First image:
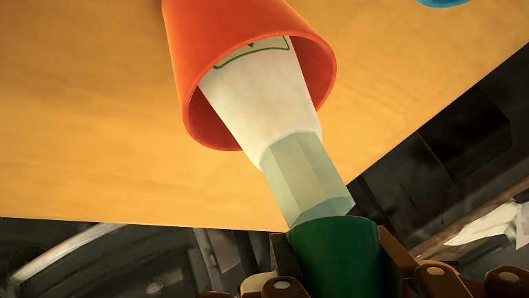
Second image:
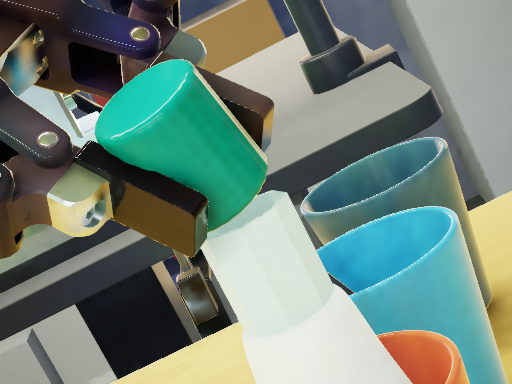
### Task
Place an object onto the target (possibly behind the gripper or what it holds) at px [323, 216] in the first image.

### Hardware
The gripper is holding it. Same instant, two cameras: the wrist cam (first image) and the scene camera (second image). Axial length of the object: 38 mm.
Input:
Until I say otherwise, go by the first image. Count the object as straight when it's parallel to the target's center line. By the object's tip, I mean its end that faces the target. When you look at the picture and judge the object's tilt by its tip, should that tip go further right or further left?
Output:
The tip should go further left.
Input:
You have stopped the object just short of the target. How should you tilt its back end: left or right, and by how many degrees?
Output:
Right, 19°
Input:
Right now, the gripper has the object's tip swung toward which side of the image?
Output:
Right
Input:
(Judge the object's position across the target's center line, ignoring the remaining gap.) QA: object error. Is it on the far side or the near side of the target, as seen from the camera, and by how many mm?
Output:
Near side, 3.4 mm
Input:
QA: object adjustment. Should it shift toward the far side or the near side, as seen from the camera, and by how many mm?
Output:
Far side, 3.4 mm
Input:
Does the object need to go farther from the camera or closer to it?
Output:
Farther from the camera, by 3.4 mm.
